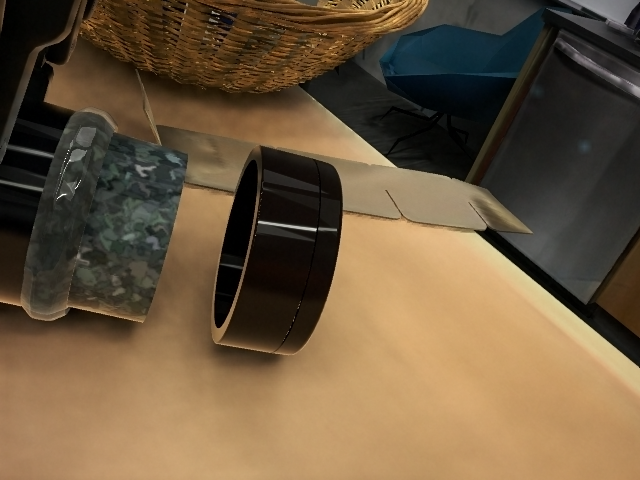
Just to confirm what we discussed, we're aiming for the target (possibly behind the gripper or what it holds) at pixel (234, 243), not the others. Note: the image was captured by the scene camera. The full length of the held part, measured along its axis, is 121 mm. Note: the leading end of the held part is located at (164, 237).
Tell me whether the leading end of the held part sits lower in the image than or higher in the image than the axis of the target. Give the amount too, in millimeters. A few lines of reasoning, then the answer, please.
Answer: Leading end at (164, 237), target at (234, 243)
Gap along the axis ≈ 16.9 mm
Pushed straight in, it lands at (234, 251)
Its miss has a component of 8.1 px down in the image
Scale that way ≈ 4.07 px/mm
Offset = 8.1 / 4.07 = 2.0 mm
Answer: Lower, 2.0 mm
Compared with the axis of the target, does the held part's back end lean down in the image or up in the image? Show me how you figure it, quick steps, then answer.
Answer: Leading end at (164, 237)
30 mm back along its center line: (32, 203)
If it were straight, that would be at (31, 209)
The difference has a component of 6.0 px up in the image
At about 4.43 px/mm, that's 6.0 / 4.43 = 1.4 mm
Its back end leans asin(1.4 / 30) = 3° that way, so its leading end points down in the image
Answer: Up
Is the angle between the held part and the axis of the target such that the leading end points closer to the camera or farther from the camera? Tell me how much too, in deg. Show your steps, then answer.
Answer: Leading end at (164, 237)
30 mm back along its center line: (32, 203)
If it were straight, that would be at (31, 209)
The difference has a component of 0.3 px closer to the camera
At about 0.65 px/mm, that's 0.3 / 0.65 = 0.5 mm
Its back end leans asin(0.5 / 30) = 1° that way, so its leading end points farther from the camera
Answer: Farther, 1°
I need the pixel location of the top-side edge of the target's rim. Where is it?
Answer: (252, 159)
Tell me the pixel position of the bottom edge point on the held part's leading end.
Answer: (142, 321)
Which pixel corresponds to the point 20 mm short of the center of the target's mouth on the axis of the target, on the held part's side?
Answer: (153, 226)
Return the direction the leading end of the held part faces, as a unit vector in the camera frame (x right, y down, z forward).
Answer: [0.93, 0.25, 0.28]
